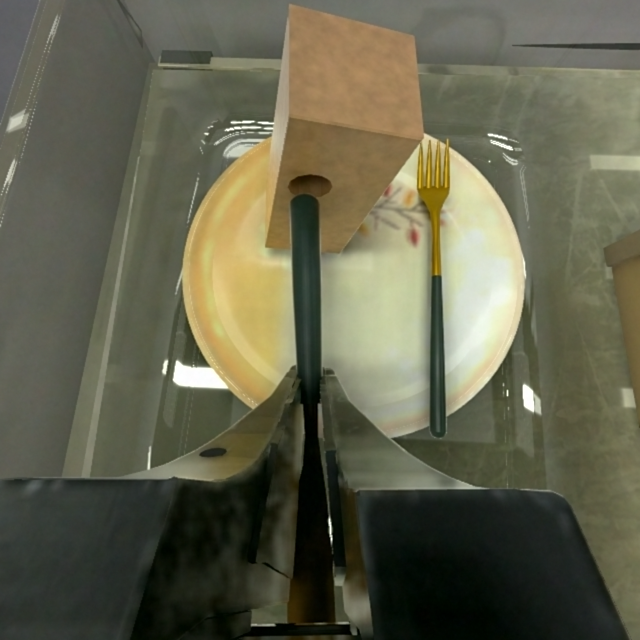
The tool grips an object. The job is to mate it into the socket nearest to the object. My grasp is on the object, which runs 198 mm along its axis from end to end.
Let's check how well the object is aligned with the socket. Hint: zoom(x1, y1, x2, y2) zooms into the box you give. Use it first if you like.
zoom(190, 120, 360, 290)
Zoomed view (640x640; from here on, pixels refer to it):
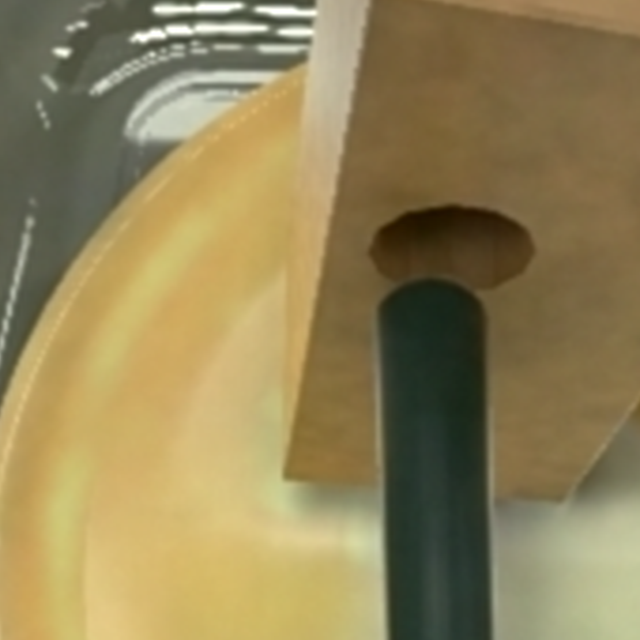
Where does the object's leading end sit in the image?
[430, 289]
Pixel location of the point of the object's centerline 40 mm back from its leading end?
[439, 607]
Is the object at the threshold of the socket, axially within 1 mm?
Yes
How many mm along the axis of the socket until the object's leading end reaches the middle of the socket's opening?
0.8 mm
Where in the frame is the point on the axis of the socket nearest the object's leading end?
[452, 258]
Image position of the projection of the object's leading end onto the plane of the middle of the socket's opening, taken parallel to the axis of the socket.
[430, 283]
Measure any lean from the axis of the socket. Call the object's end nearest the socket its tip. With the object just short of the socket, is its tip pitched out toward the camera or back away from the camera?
Back away from the camera
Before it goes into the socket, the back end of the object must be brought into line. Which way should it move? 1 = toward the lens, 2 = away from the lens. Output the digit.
2
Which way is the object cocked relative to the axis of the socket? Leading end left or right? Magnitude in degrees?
Left, 1.0 degrees
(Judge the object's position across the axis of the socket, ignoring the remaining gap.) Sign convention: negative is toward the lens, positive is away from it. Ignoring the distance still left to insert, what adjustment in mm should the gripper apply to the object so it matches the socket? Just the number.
-6.1
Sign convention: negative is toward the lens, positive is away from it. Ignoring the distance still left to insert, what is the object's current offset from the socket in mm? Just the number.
6.1
